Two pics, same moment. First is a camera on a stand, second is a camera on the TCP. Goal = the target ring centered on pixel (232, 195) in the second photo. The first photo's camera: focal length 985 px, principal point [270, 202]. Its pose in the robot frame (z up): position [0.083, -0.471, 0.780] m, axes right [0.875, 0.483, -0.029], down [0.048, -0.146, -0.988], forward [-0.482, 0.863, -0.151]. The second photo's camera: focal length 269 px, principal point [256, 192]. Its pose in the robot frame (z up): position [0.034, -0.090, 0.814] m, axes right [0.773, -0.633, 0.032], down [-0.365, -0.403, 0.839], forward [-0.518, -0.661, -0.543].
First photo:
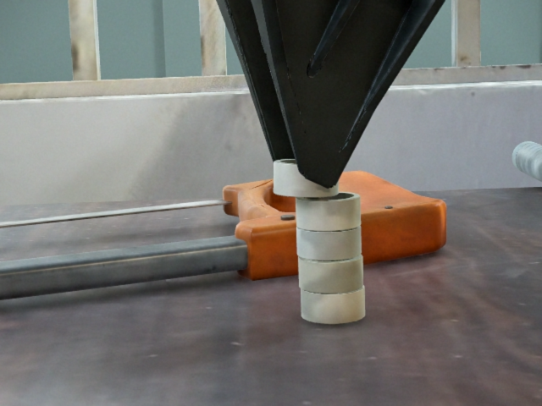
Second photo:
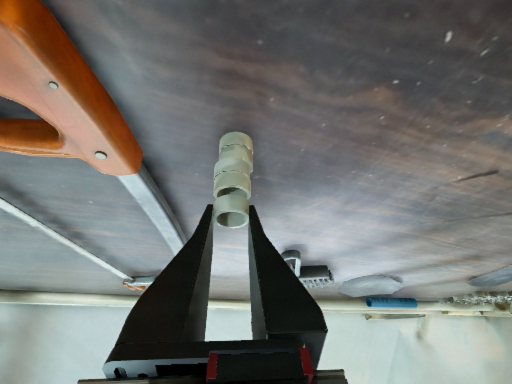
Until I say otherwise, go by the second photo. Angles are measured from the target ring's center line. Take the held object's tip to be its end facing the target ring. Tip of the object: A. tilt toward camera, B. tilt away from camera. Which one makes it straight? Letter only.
A
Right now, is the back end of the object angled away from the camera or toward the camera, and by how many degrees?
Toward the camera, 3 degrees
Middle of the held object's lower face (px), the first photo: [305, 193]
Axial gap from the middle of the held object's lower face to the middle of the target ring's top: 1.3 mm
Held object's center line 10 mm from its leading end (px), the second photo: [231, 219]
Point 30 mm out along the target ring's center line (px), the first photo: [326, 104]
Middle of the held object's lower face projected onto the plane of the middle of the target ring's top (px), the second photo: [231, 202]
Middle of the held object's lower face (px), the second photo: [231, 204]
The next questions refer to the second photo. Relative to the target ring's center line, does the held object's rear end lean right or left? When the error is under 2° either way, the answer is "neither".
neither
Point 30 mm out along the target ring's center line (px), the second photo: [231, 245]
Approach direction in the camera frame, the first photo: [0.03, 0.99, 0.15]
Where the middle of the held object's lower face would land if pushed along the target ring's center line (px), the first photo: [305, 197]
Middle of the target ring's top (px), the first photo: [327, 195]
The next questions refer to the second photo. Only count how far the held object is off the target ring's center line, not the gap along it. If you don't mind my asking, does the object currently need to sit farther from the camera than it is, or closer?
closer
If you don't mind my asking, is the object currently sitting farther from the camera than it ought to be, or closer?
farther
